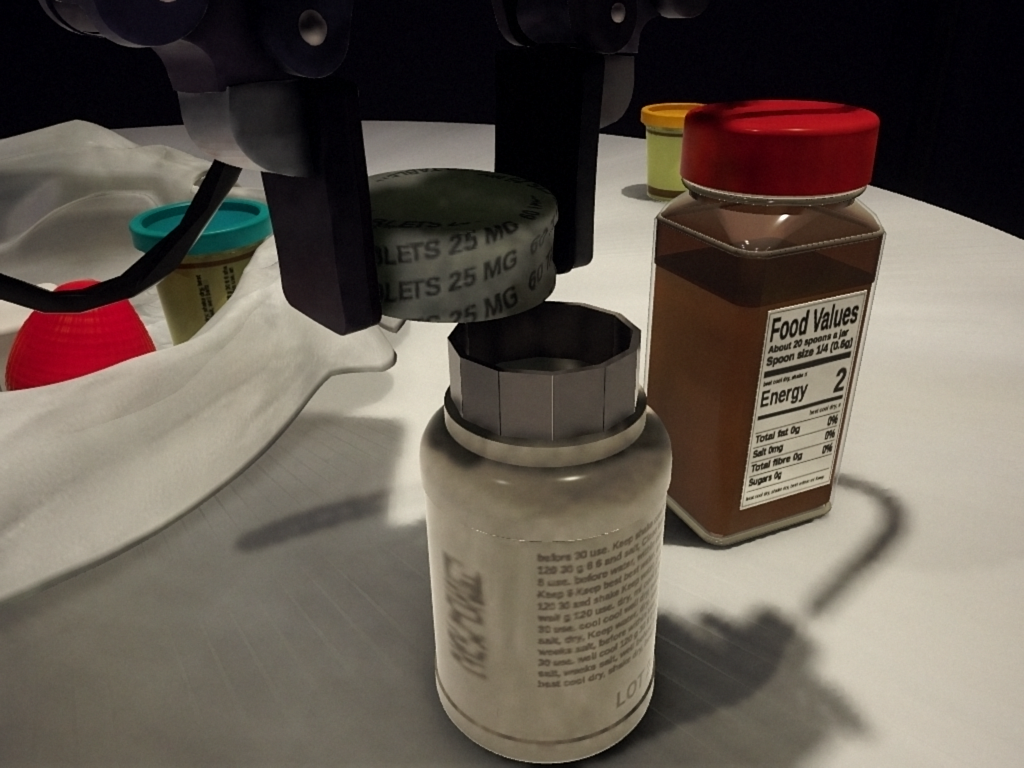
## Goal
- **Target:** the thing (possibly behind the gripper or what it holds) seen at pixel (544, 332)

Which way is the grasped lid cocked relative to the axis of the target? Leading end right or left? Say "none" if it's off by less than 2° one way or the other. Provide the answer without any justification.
Left
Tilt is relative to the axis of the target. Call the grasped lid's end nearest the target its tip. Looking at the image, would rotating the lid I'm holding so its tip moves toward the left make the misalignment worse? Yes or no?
Yes
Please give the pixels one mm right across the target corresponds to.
5.7
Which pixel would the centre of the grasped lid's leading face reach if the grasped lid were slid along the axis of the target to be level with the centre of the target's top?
[448, 313]
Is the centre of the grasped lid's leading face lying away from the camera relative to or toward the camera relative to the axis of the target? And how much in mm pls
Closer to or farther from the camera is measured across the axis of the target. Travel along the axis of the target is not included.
Away, 10.0 mm
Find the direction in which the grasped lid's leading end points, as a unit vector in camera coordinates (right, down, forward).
[-0.03, 0.88, 0.48]
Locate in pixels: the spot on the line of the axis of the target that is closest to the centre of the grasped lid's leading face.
[544, 294]
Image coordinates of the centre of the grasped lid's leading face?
[446, 277]
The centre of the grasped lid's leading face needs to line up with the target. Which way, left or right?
Right
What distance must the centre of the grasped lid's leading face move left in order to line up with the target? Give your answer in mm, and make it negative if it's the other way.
-17.0
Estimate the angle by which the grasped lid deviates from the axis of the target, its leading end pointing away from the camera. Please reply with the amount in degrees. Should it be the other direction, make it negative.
+2
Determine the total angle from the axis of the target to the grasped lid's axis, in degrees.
4°
